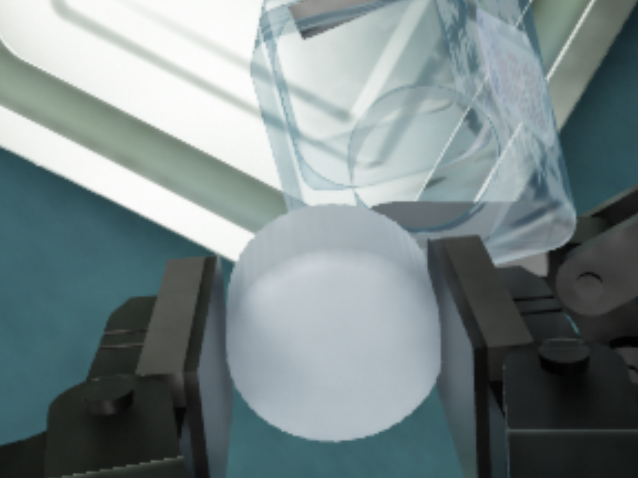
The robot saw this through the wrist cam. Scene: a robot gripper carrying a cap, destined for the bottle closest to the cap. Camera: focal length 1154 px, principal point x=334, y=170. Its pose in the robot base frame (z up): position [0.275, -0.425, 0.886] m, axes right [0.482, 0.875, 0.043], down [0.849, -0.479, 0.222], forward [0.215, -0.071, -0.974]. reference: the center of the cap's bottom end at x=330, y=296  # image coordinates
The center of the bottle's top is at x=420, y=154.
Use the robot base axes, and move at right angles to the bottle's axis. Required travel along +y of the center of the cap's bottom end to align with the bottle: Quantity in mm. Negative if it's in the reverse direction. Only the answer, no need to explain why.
21.0
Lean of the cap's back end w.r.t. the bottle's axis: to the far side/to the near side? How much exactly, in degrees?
8.5° to the far side
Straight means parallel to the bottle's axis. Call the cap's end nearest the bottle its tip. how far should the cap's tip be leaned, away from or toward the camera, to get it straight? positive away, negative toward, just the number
+8.5°
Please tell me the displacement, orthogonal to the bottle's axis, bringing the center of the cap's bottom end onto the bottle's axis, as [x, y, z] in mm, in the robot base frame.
[-6.1, 21.0, 0.0]
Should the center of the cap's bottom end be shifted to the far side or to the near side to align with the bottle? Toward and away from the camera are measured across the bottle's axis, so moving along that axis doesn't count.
Near side
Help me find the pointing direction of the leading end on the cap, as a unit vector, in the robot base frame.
[-0.14, 0.06, -0.99]
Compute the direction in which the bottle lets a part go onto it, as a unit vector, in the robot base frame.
[0.00, 0.00, -1.00]
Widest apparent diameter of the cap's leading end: 206 px
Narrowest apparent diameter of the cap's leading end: 182 px
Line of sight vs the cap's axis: 27.9°
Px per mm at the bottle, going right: 6.2
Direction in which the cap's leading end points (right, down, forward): [-0.05, -0.37, 0.93]
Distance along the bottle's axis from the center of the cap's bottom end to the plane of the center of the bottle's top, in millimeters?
Unclear from nearly end-on: about 12 to 32 mm. A look from the side would settle it.
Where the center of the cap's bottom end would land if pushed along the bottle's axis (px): x=324, y=247
